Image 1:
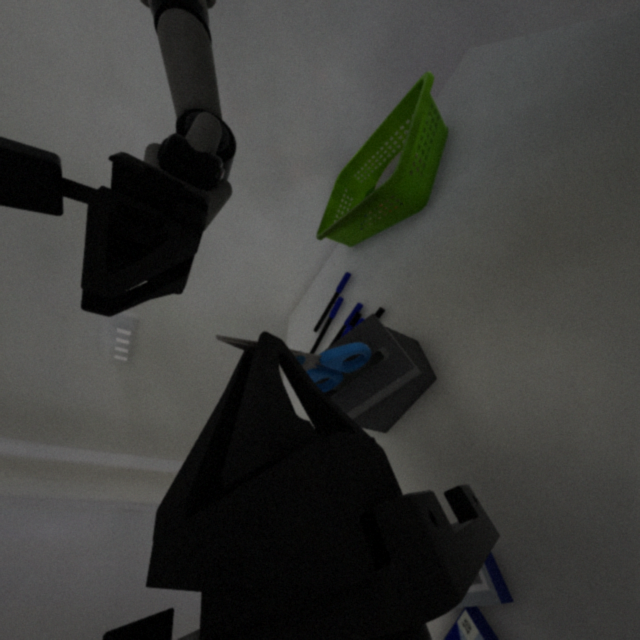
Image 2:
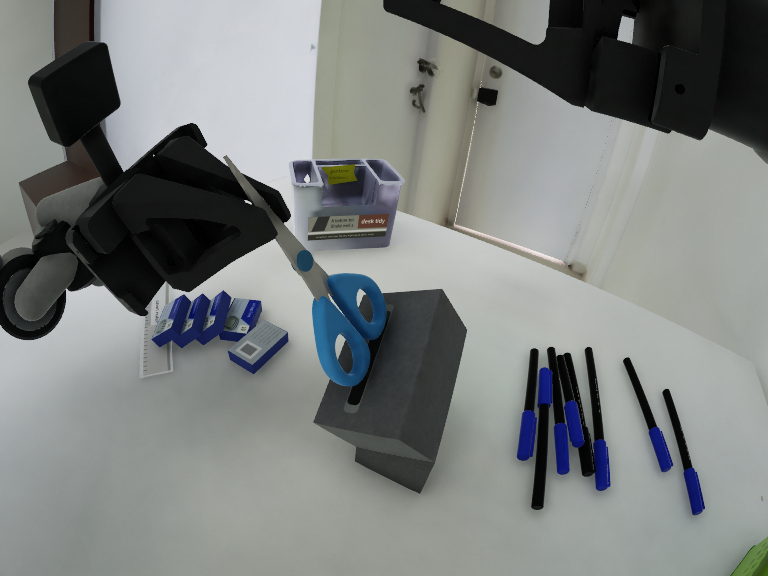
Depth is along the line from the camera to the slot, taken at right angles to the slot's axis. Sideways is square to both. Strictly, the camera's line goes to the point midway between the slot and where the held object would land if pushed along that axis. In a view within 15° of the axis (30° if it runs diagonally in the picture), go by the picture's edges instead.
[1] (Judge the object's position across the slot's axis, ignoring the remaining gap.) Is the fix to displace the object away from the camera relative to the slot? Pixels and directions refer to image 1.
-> No
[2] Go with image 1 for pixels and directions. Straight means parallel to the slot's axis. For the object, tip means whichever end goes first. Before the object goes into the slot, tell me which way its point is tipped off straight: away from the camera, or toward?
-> Toward
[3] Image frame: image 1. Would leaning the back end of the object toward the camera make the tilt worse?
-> No
